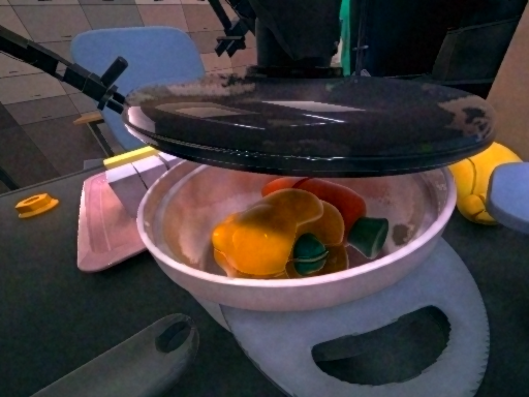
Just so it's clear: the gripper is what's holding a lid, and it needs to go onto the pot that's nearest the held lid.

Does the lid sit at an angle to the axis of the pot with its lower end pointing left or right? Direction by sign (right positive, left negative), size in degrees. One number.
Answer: -10
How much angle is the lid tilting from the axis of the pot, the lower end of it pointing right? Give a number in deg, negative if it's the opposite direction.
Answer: -10
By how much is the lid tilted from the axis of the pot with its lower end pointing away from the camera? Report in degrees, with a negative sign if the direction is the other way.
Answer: +1
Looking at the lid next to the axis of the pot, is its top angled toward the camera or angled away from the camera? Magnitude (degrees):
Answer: 1° toward
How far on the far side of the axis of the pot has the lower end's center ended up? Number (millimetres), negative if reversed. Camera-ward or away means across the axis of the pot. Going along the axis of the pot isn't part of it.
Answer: +4.2
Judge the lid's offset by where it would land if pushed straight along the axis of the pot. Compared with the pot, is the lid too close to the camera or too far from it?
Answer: Too far
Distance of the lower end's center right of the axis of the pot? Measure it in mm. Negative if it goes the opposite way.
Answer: +7.6
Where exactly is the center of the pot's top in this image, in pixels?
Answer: [278, 163]
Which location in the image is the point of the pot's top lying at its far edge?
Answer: [278, 129]
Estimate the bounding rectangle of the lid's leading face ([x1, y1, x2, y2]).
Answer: [133, 93, 477, 178]
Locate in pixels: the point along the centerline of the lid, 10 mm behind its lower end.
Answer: [294, 81]
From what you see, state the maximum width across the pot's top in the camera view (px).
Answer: 321
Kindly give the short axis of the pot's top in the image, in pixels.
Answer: 155
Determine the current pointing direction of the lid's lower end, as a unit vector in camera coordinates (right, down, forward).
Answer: [-0.01, 0.82, 0.57]
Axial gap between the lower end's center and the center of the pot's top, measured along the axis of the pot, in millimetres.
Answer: 19.8 mm
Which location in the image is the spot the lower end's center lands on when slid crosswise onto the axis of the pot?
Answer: [272, 116]
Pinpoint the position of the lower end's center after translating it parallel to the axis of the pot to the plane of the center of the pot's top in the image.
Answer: [295, 157]
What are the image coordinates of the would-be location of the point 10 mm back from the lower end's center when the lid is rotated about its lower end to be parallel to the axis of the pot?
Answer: [290, 82]
